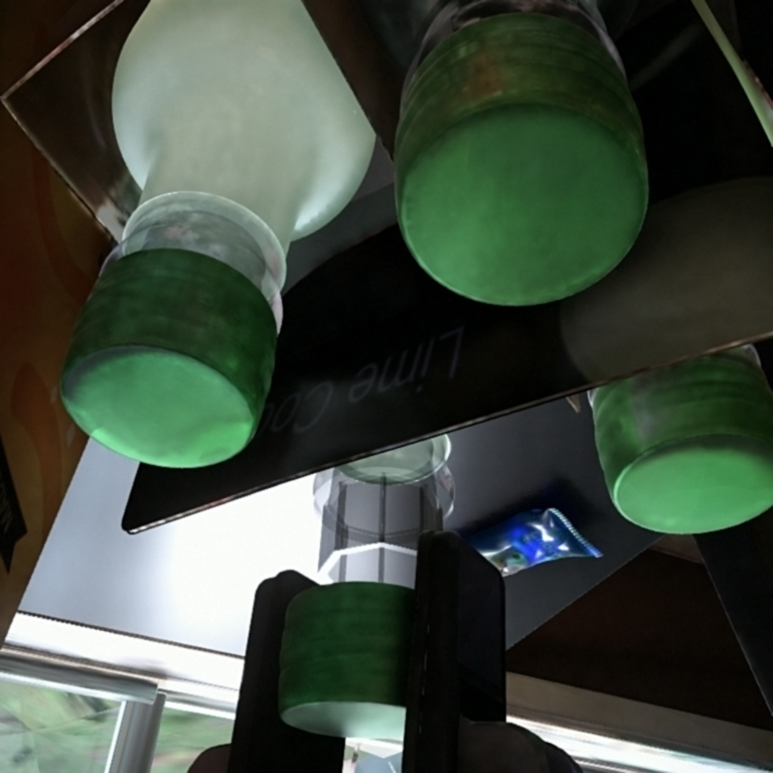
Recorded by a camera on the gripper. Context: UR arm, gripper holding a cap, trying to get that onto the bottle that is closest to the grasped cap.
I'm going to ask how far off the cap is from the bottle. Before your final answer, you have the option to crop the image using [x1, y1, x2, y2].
[250, 513, 510, 773]
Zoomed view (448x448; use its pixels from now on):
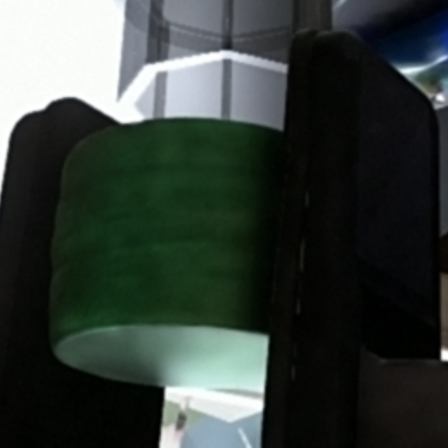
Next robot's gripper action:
Swing the cap's rear end 6.5 degrees towards the camera, pivoting on its leading end. Shift the cap 2.1 mm right. Then push it straight on.
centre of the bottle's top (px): [225, 108]
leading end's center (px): [201, 163]
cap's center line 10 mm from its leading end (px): [195, 272]
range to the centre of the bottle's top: 13.3 cm
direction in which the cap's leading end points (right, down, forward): [0.03, -0.81, 0.59]
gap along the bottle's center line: 5.6 mm
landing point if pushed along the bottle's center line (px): [203, 109]
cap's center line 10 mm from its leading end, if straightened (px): [196, 267]
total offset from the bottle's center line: 2.1 mm
